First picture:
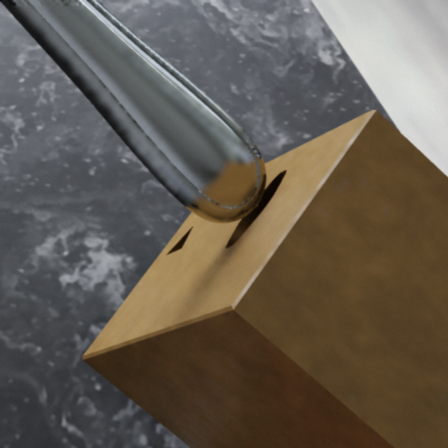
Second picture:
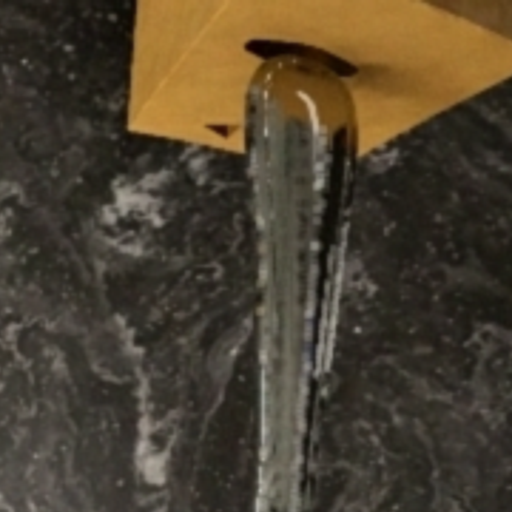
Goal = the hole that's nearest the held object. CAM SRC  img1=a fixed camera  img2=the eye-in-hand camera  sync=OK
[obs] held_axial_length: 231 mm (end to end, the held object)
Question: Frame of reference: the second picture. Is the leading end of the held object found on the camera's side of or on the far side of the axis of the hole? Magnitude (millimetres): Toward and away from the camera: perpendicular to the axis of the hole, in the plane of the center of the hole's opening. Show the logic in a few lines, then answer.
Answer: The second picture: leading end at (302, 60), hole at (301, 58)
The first picture: leading end at (254, 207), hole at (256, 208)
Let g be the gap along the axis, d the offset away from the second picture's camera, and s the offset to the right in the second picture
s ≈ 0.2 mm
In the second picture it looks 0.5 mm out along the axis: 0.86 g + 0.5 d = 0.5
In the first picture it looks 0.0 mm across the axis (down is positive): 0.76 d + 0.66 s = 0.0
Solving: g = 0.7 mm, d = -0.2 mm
So: 0.2 mm to the camera's side
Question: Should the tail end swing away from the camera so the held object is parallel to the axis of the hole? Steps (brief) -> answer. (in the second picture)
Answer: If it were straight, the held object would be seen about 60° from end-on
It's seen about 55° from end-on
Its tail end leans 60 - 55 = 5° towards the camera, so its leading end points away from the camera
So: Yes
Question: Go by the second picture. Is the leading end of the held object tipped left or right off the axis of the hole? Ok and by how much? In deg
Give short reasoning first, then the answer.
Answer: Leading end at (302, 60)
50 mm back along its center line: (297, 281)
If it were straight, that would be at (291, 287)
The difference has a component of 5.5 px right
At about 5.6 px/mm, that's 5.5 / 5.6 = 1.0 mm
Its tail end leans asin(1.0 / 50) = 1° that way, so its leading end points left
So: 1 degree left
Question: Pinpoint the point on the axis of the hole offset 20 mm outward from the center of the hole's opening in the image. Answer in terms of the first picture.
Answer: (186, 147)
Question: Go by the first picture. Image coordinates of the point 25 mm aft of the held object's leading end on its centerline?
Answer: (172, 126)
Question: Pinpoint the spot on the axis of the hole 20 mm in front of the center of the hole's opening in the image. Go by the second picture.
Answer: (298, 142)
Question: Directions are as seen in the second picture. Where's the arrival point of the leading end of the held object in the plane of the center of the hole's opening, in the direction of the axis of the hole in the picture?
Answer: (302, 57)
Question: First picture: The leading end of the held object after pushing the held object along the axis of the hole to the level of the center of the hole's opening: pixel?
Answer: (256, 209)
